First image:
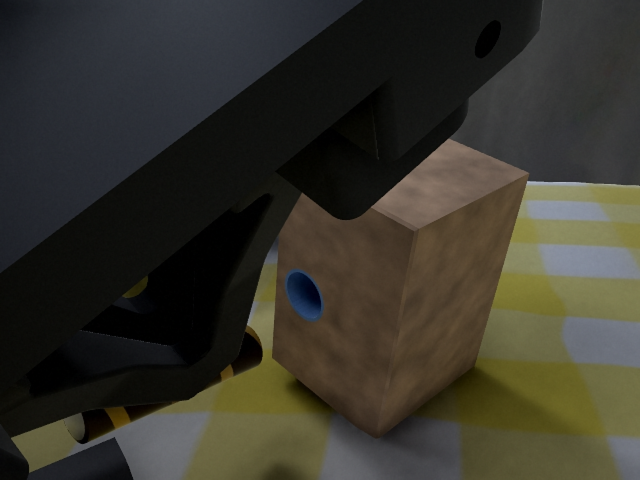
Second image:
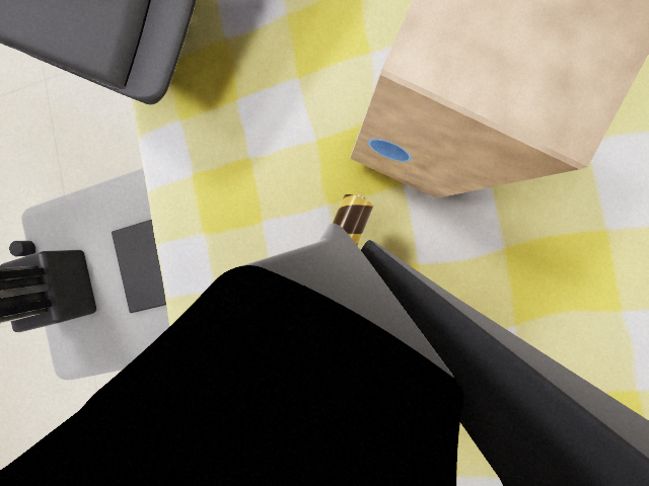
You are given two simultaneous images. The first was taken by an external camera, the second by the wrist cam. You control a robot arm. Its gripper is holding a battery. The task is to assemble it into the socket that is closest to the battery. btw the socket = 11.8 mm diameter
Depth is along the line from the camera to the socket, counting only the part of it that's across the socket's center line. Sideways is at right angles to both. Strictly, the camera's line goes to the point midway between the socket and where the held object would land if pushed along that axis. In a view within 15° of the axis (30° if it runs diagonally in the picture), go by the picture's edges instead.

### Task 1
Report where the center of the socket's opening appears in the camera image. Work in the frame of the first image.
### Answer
[303, 295]
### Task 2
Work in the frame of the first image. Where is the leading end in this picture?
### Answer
[252, 343]
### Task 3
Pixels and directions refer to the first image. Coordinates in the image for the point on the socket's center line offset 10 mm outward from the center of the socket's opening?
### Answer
[271, 311]
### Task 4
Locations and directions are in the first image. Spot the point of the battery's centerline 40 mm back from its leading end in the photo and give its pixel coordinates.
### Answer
[94, 408]
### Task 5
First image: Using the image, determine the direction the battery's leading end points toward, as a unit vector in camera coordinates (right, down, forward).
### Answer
[0.67, -0.19, 0.72]
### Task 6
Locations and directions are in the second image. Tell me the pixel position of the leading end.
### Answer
[360, 197]
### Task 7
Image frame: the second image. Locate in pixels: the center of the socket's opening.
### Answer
[389, 150]
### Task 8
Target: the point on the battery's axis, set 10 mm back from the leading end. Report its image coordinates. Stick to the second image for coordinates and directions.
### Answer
[348, 225]
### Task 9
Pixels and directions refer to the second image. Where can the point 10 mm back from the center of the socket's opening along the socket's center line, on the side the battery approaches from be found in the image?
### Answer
[374, 182]
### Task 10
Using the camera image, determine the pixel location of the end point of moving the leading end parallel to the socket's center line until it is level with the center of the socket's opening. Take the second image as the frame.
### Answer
[379, 155]
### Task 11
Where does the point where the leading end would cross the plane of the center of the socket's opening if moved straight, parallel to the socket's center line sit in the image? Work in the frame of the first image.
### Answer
[297, 319]
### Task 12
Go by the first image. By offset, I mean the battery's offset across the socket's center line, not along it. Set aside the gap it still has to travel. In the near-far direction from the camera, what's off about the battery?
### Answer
It's too far from the camera.
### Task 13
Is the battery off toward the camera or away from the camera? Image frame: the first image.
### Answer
away from the camera
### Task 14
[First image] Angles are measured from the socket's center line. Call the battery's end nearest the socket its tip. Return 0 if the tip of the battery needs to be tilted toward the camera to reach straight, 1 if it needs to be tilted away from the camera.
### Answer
0
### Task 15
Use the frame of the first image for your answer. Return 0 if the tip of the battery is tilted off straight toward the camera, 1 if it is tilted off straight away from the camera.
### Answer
1
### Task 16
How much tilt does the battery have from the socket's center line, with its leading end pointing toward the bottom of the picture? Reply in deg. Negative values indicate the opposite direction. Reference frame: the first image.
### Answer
5
